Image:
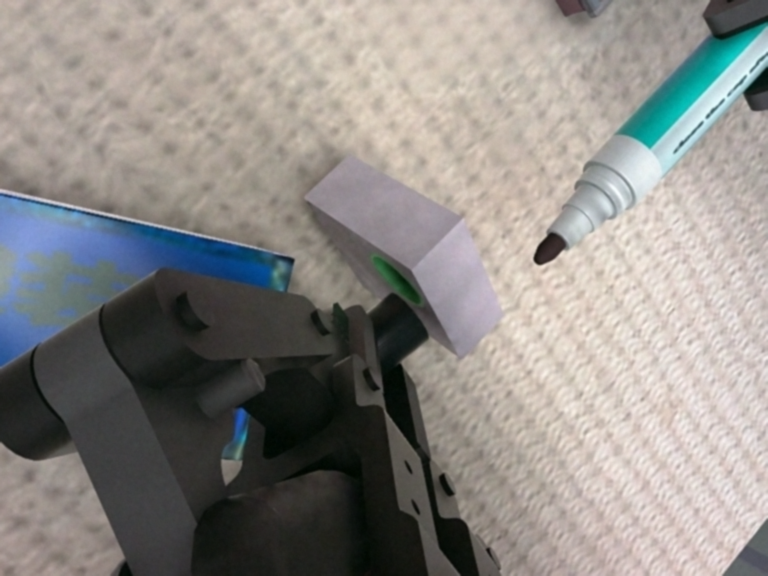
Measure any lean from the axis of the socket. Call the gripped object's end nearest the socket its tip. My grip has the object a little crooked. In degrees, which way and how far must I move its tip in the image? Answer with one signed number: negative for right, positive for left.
7°
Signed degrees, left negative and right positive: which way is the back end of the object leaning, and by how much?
-7°
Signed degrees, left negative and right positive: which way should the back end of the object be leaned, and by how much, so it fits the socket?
+7°
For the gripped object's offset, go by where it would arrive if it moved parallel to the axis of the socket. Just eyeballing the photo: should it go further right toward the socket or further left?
It should go further left.
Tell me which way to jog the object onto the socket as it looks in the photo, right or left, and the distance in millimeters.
Left, 9 millimeters
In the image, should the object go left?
Yes
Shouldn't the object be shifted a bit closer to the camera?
Yes
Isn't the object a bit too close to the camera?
No
